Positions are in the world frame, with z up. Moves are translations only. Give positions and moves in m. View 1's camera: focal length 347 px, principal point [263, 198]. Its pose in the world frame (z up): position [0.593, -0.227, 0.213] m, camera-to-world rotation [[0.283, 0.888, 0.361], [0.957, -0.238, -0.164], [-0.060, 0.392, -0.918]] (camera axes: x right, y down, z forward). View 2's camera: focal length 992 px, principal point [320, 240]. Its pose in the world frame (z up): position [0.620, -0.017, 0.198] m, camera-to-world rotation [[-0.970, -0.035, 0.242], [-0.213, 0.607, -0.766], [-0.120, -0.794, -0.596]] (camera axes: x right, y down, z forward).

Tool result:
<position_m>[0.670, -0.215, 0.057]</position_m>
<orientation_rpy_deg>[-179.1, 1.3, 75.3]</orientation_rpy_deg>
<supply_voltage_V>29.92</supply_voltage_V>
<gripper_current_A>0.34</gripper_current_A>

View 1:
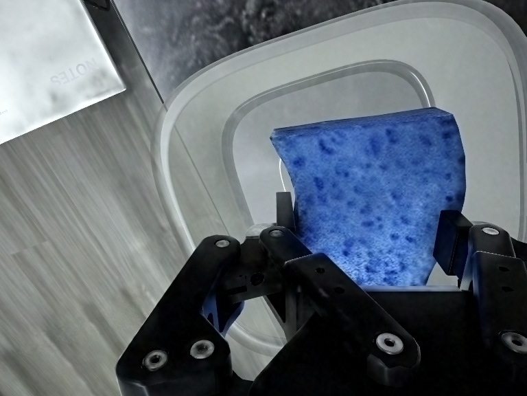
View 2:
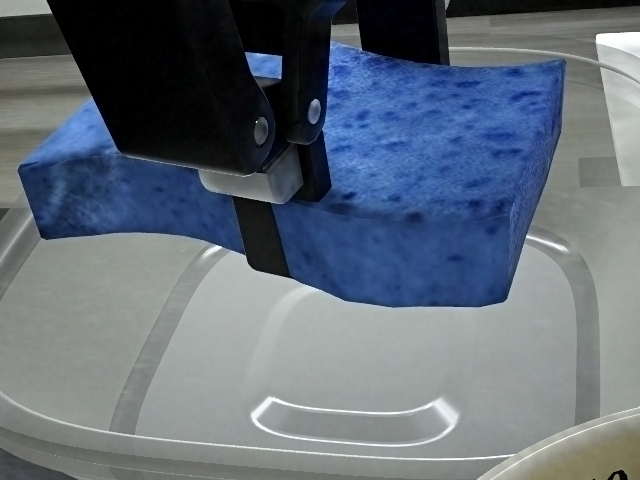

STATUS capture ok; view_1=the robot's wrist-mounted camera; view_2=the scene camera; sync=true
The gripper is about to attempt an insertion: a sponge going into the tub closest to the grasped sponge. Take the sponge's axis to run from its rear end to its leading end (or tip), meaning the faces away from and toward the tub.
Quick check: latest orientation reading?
[-179.1, 1.3, 75.3]
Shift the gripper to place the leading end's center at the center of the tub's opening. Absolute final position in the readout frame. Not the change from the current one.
[0.662, -0.216, 0.053]
